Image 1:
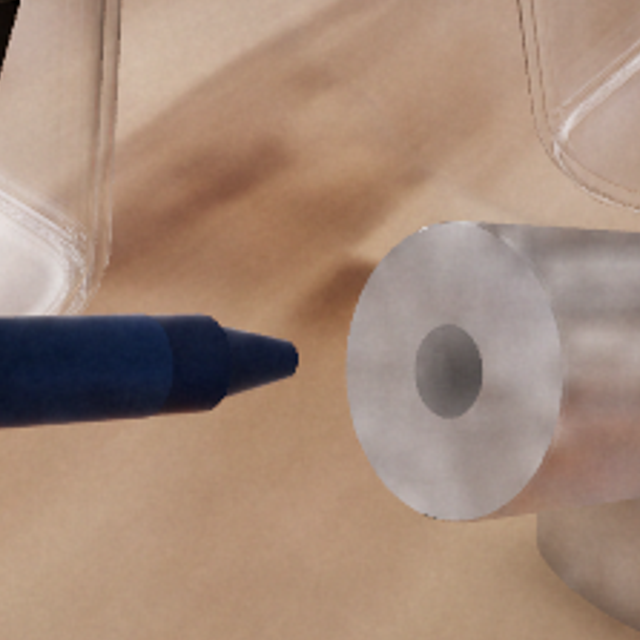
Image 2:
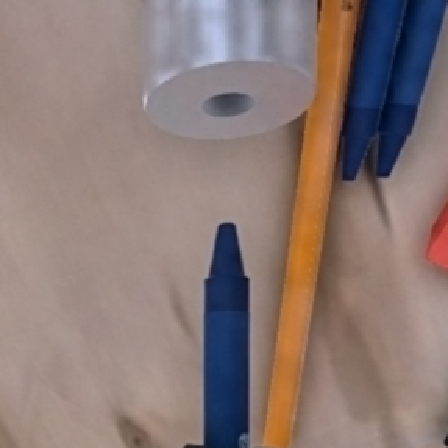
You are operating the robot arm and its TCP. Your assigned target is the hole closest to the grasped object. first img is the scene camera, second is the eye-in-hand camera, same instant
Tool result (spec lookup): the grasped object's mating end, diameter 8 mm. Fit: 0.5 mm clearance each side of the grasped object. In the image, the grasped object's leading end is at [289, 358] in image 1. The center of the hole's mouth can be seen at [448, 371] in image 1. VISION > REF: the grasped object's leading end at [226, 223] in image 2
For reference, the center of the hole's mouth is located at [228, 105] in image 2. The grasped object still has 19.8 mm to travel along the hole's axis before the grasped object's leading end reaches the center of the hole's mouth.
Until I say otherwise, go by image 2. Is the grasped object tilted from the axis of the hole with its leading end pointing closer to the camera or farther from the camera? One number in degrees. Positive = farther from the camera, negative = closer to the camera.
-1
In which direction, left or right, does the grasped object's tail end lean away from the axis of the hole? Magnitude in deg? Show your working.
Leading end at [226, 223]
30 mm back along its center line: [226, 399]
If it were straight, that would be at [228, 399]
The difference has a component of 1.7 px left
At about 5.71 px/mm, that's 1.7 / 5.71 = 0.3 mm
Its tail end leans asin(0.3 / 30) = 1° that way, so its leading end points right
=> 1 degree left
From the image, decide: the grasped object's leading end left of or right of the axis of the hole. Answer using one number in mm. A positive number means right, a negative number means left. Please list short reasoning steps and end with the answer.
Leading end at [226, 223], hole at [228, 105]
Gap along the axis ≈ 19.8 mm
Pushed straight in, it lands at [225, 101]
Its miss has a component of 2.2 px left
Scale that way ≈ 6.02 px/mm
Offset = 2.2 / 6.02 = 0.4 mm
=> -0.4
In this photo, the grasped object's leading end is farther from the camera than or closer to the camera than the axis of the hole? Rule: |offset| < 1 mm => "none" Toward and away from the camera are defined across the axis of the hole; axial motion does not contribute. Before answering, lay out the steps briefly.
Image 2: leading end at [226, 223], hole at [228, 105]
Image 1: leading end at [289, 358], hole at [448, 371]
Let g be the gap along the axis, d the offset away from image 2's camera, and s the offset to the right in image 2
s ≈ -0.4 mm
In image 2 it looks 17.5 mm out along the axis: 0.92 g + 0.4 d = 17.5
In image 1 it looks -1.6 mm across the axis (down is positive): 0.94 d + 0.34 s = -1.6
Solving: g = 19.7 mm, d = -1.6 mm
=> closer
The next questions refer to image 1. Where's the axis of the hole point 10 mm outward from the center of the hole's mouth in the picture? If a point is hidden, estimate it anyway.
[371, 374]
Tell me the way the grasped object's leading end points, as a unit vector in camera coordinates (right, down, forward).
[0.63, 0.01, 0.78]
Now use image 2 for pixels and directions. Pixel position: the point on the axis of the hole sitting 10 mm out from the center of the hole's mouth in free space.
[228, 166]
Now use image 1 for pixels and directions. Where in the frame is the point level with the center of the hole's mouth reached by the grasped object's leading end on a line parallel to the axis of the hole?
[449, 354]
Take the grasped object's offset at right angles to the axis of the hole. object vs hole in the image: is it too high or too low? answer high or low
high
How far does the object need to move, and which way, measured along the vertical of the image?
1.6 mm toward the bottom
